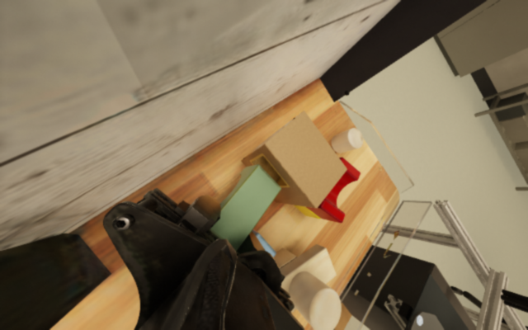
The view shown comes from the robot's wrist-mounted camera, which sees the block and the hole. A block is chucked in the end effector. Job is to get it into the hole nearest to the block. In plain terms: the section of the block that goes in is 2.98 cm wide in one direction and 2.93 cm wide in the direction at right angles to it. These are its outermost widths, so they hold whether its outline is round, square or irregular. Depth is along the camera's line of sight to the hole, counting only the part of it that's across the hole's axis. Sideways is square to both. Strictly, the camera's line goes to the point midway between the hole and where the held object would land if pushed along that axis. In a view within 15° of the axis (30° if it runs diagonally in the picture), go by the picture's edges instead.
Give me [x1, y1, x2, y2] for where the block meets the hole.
[210, 110, 360, 260]
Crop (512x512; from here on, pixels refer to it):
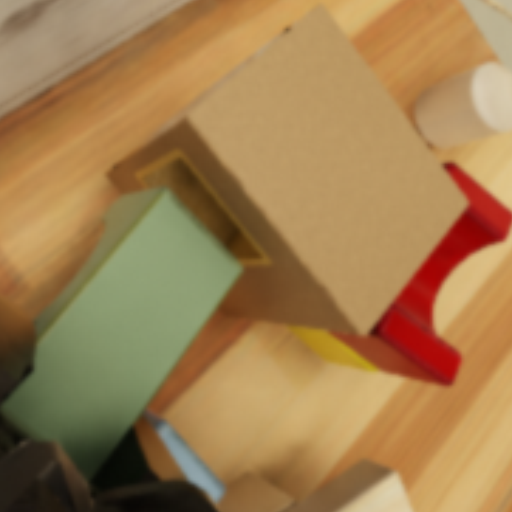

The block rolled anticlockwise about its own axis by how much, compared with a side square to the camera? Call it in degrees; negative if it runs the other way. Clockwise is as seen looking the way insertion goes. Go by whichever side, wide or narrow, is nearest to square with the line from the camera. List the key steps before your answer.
Across its leading end, its midline runs from [143, 188] to [217, 264]
Square to the camera, that would run from [137, 192] to [225, 263]
So it's rolled about 20° clockwise
Answer: -20

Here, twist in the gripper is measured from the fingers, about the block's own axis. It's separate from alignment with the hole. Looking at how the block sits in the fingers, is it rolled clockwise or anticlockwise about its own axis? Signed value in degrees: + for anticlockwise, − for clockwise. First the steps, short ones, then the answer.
Across its leading end, its midline runs from [143, 188] to [217, 264]
Square in the fingers, that would run from [141, 189] to [220, 264]
So it's rolled about 6° clockwise
Answer: -6

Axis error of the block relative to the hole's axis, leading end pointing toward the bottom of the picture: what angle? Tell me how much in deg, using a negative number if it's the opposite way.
-7

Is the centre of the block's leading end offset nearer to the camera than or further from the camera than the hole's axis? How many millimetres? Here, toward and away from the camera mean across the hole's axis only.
2.7 mm nearer

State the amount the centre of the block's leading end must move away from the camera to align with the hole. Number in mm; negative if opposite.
2.7

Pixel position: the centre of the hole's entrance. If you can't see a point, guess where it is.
[197, 215]

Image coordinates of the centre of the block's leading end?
[181, 227]

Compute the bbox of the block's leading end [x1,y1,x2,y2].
[122, 183, 247, 266]

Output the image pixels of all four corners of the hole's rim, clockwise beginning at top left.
[140, 178], [181, 156], [264, 258], [210, 261]

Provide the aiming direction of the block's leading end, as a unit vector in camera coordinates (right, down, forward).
[0.59, -0.71, 0.38]

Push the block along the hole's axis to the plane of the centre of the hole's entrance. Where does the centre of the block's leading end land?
[198, 211]
